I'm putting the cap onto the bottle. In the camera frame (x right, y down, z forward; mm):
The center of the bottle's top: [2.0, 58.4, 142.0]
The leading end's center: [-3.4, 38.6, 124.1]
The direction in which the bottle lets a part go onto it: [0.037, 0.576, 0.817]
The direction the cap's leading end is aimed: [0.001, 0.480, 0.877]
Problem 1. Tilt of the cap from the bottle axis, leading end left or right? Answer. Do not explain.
left
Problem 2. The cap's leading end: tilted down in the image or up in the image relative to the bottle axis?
up
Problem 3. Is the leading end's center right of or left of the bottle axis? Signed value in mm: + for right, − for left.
-4.4
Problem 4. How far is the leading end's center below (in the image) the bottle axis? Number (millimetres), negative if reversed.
-6.0
